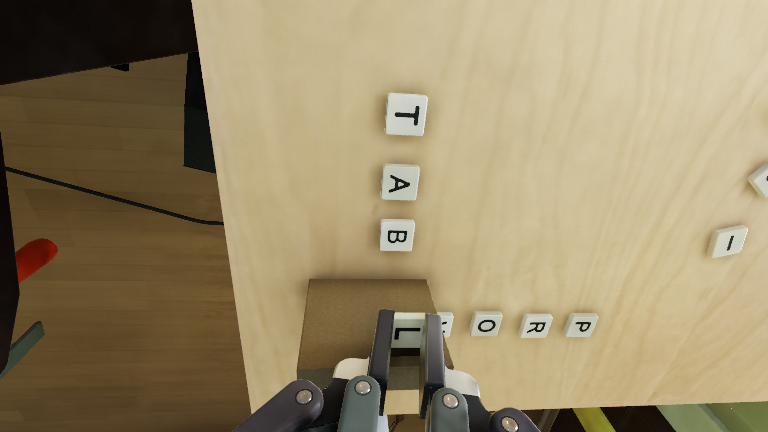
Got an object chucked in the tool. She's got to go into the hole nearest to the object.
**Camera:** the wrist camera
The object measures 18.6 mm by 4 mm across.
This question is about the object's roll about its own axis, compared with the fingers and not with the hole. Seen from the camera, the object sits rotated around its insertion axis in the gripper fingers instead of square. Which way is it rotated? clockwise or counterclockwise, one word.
counterclockwise

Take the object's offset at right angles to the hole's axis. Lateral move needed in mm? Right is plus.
-1.8 mm

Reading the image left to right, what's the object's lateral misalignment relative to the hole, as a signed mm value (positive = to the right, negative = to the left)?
+1.8 mm
